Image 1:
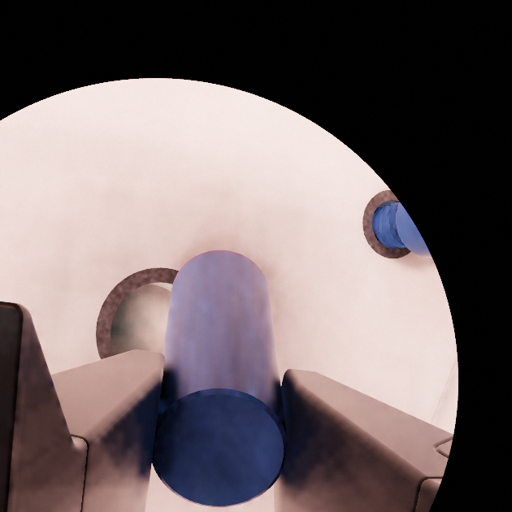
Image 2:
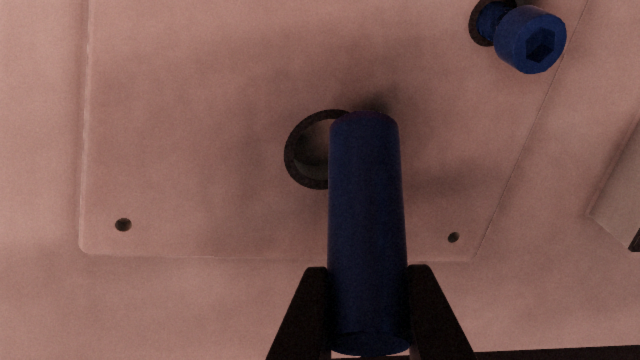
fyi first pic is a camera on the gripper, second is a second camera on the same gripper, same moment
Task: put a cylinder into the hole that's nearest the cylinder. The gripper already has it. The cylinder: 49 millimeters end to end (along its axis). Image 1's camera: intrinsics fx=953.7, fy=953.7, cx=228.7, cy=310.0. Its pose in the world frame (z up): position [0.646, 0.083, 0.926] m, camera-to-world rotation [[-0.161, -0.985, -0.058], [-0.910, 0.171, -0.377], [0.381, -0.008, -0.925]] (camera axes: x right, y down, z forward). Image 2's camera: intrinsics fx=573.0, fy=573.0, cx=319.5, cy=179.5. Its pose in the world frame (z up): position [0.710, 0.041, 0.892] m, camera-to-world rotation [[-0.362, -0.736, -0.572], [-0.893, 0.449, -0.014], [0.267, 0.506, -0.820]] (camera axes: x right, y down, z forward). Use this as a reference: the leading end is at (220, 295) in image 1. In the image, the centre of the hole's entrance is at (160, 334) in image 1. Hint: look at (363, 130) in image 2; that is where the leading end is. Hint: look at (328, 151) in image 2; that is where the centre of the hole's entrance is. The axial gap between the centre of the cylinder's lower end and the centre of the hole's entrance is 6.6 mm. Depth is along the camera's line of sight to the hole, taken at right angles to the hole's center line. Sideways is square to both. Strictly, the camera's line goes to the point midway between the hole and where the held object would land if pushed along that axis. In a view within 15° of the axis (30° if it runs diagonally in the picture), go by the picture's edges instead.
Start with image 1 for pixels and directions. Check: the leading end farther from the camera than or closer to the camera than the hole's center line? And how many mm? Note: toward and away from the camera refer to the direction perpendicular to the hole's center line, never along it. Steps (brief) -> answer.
Image 1: leading end at (220, 295), hole at (160, 334)
Image 2: leading end at (363, 130), hole at (328, 151)
Let g be the gap along the axis, d the offset away from image 1's camera, and s the offset downward in image 1
s ≈ -6.3 mm
In image 1 it looks 9.4 mm out along the axis: 0.31 g + 0.95 d + 0.06 s = 9.4
In image 2 it looks 0.2 mm out along the axis: 0.54 g + 0.21 d + 0.81 s = 0.2
Solving: g = 6.7 mm, d = 8.1 mm
So: farther, 8.1 mm

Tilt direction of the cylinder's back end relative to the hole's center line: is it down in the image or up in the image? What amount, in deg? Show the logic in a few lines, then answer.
Leading end at (220, 295)
30 mm back along its center line: (220, 377)
If it were straight, that would be at (303, 290)
The difference has a component of 86.3 px down in the image
At about 7.47 px/mm, that's 86.3 / 7.47 = 11.6 mm
Its back end leans asin(11.6 / 30) = 23° that way, so its leading end points up in the image
So: down, 23 degrees

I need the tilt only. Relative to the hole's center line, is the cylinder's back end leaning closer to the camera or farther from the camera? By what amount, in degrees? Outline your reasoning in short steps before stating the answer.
Leading end at (220, 295)
30 mm back along its center line: (220, 377)
If it were straight, that would be at (303, 290)
The difference has a component of 70.9 px closer to the camera
At about 6.81 px/mm, that's 70.9 / 6.81 = 10.4 mm
Its back end leans asin(10.4 / 30) = 20° that way, so its leading end points farther from the camera
So: closer, 20 degrees
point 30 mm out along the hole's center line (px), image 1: (229, 337)
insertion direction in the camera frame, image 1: [-0.38, 0.01, 0.92]
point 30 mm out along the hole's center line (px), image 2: (369, 220)
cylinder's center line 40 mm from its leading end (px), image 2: (368, 298)
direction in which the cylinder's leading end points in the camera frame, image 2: [0.02, -0.85, 0.52]
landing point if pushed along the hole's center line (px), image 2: (354, 118)
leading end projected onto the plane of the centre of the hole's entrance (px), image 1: (205, 296)

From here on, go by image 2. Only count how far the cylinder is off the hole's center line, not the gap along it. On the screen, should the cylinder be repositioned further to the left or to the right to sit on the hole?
It should be repositioned further to the left.

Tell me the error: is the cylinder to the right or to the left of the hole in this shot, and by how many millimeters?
To the right, 9.7 millimeters
